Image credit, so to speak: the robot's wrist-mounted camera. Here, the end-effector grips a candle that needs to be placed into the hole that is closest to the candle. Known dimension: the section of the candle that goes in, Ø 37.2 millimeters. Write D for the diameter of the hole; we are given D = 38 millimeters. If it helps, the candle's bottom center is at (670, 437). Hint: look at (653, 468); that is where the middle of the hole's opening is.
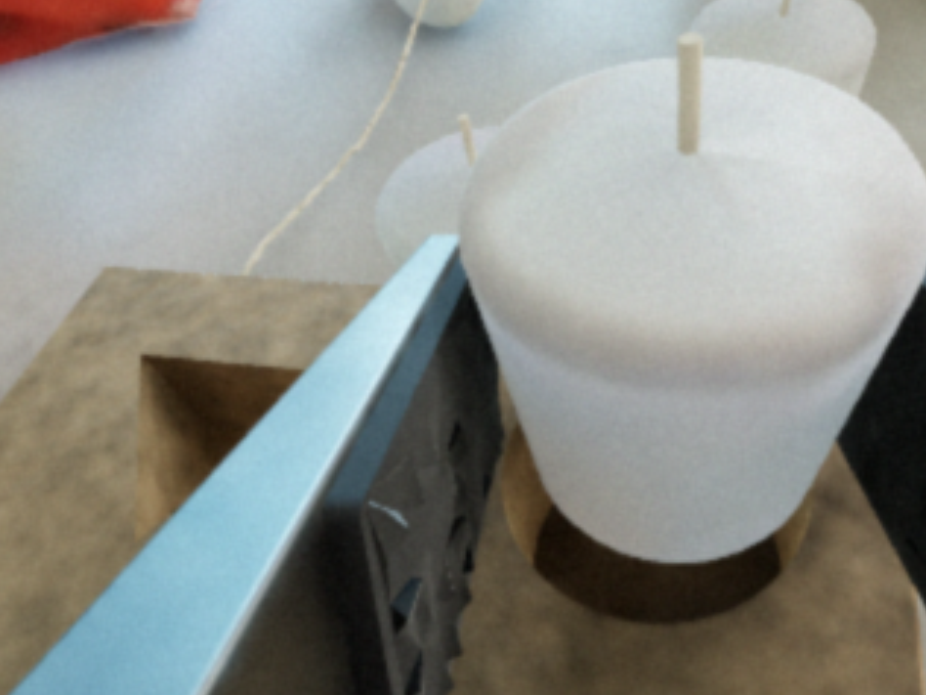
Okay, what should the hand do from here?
Shift the candle 2.1 mm to the left and 2.8 mm nearer to the camera. Then slide it straight in.
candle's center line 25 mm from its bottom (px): (679, 297)
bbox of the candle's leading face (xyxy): [536, 334, 811, 567]
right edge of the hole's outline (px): (813, 472)
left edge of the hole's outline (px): (502, 464)
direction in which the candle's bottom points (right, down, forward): [0.08, 0.61, 0.79]
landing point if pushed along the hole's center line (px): (670, 448)
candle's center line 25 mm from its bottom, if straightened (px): (674, 301)
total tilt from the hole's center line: 1°
